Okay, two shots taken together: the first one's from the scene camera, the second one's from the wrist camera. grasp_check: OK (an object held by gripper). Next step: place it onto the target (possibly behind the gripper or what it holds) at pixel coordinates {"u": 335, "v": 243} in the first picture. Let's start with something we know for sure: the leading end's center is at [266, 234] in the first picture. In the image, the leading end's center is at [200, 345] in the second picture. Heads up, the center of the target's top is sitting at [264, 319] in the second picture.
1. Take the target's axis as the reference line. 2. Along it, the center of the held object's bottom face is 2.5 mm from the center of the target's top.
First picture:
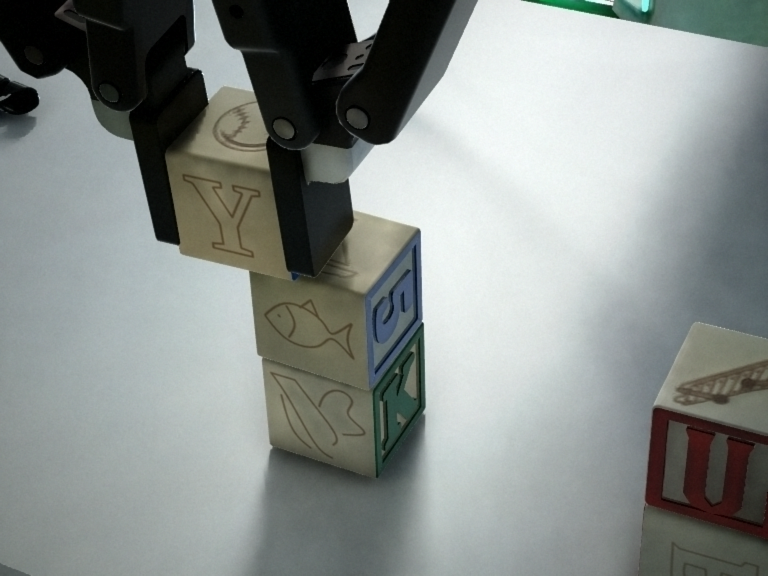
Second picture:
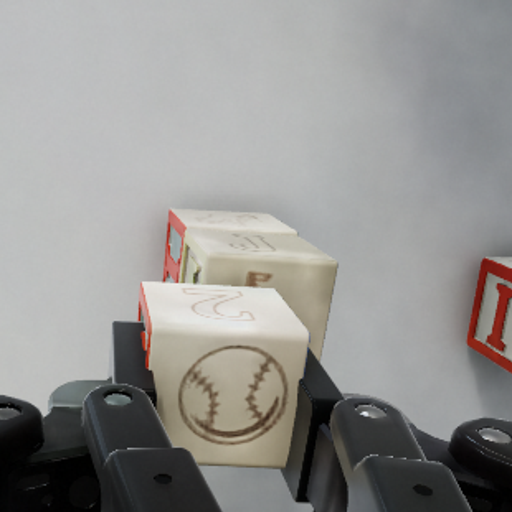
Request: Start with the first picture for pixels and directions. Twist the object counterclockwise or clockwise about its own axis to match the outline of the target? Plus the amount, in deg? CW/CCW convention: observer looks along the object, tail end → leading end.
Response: 1 degree clockwise
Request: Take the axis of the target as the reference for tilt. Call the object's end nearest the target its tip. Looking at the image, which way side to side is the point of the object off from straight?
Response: Right
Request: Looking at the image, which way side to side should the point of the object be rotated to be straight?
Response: Left
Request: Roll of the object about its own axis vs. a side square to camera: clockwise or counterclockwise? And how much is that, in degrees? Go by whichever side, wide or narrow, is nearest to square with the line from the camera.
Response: 34 degrees clockwise
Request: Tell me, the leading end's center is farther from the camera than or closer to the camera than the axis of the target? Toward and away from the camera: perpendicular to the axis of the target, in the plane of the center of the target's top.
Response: Farther
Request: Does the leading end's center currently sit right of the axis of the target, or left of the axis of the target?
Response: Left
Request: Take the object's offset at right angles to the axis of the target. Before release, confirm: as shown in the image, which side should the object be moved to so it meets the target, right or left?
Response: Right
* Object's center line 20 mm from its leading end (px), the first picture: [255, 164]
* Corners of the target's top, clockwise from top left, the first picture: [308, 194], [422, 225], [364, 296], [245, 261]
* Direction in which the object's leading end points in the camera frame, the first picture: [0.09, 0.78, 0.62]
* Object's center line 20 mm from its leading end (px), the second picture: [214, 380]
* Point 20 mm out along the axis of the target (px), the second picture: [290, 348]
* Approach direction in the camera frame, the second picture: [-0.07, -0.31, 0.95]
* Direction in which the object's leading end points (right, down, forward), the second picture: [-0.02, -0.34, 0.94]
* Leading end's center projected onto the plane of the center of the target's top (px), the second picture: [198, 341]
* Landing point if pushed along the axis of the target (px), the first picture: [267, 242]
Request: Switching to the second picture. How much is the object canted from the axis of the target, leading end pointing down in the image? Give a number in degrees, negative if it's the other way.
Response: -1
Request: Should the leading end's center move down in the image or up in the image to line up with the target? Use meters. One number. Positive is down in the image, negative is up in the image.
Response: -0.0051
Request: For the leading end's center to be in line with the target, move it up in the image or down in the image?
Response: Up
